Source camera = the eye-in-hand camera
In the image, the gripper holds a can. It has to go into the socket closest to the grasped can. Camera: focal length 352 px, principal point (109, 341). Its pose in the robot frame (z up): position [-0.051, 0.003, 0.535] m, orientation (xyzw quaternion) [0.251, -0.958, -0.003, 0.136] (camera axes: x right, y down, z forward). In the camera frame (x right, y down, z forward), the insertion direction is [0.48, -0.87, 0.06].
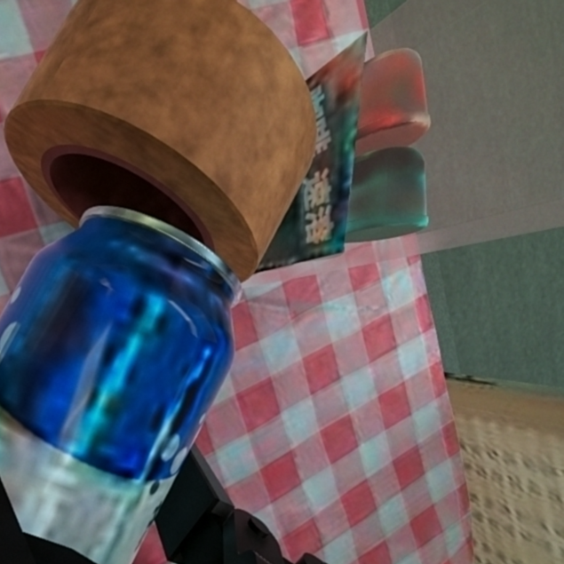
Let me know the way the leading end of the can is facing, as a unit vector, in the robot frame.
[0.02, -1.00, 0.00]

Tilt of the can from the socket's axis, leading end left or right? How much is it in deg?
Left, 1 deg

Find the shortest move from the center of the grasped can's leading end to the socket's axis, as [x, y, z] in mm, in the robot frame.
[10.8, 0.0, -33.9]

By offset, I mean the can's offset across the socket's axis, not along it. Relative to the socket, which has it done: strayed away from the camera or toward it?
toward

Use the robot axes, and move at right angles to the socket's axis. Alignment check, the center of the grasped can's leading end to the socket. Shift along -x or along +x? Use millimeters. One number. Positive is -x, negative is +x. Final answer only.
-10.8

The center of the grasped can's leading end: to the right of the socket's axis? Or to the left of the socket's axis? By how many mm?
Right, 17.3 mm
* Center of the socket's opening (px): (125, 218)
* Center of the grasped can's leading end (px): (159, 260)
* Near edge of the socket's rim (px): (141, 177)
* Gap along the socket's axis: 18.3 mm
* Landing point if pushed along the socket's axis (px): (186, 210)
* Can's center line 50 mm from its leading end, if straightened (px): (81, 401)
